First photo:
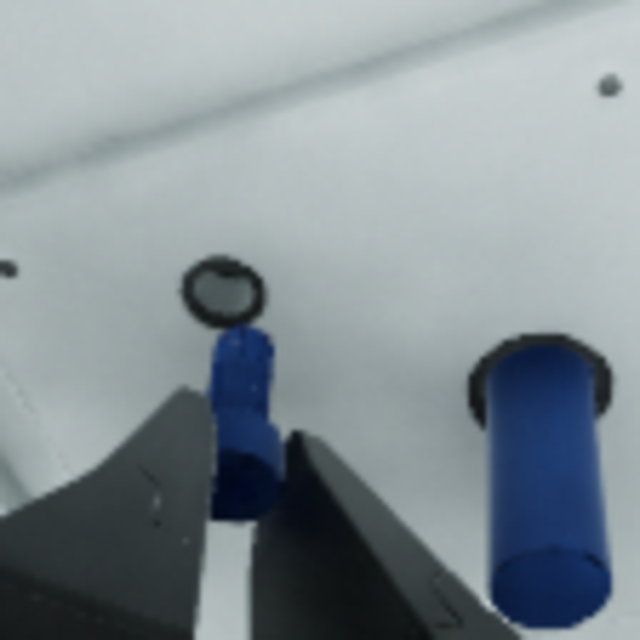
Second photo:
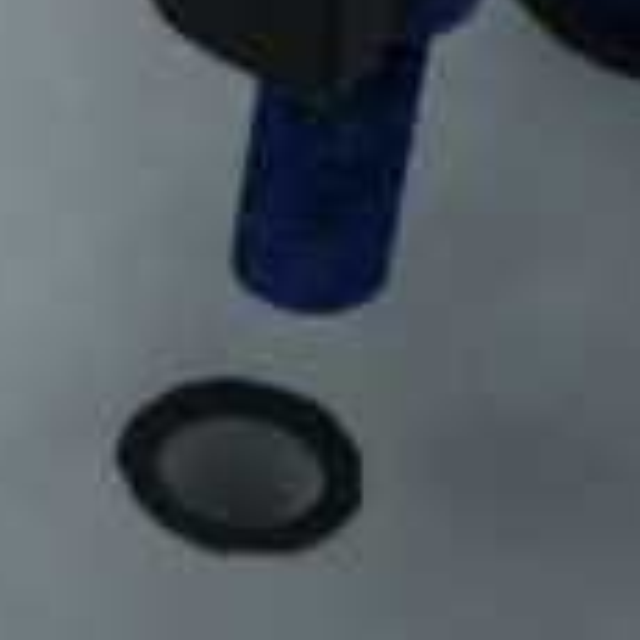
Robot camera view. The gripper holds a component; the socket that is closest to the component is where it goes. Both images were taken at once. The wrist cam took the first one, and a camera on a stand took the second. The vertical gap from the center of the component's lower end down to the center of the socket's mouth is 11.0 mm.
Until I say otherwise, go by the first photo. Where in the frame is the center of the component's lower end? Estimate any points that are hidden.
[244, 348]
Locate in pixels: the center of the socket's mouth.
[223, 293]
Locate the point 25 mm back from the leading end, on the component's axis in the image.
[231, 469]
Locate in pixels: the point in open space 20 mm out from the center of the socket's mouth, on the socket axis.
[202, 381]
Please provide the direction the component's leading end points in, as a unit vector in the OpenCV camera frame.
[0.08, -0.49, 0.87]
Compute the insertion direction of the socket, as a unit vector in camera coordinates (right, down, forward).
[0.14, -0.50, 0.85]
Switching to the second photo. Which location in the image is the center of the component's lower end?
[308, 268]
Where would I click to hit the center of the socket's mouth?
[241, 465]
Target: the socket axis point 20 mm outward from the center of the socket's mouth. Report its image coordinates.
[291, 197]
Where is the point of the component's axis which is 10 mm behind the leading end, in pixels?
[334, 122]
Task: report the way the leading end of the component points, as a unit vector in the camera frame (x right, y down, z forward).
[-0.07, 0.71, 0.70]
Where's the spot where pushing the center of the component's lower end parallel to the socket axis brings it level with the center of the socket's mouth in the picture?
[281, 413]
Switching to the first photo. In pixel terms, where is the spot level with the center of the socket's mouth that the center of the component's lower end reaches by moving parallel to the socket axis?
[254, 302]
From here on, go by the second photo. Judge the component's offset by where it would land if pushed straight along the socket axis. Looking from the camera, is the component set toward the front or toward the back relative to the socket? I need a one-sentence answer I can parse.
It is set toward the back.
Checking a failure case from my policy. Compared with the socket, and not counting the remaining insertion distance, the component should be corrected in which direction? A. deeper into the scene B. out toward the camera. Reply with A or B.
B
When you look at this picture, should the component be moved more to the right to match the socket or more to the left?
left
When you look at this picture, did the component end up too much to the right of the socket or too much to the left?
right
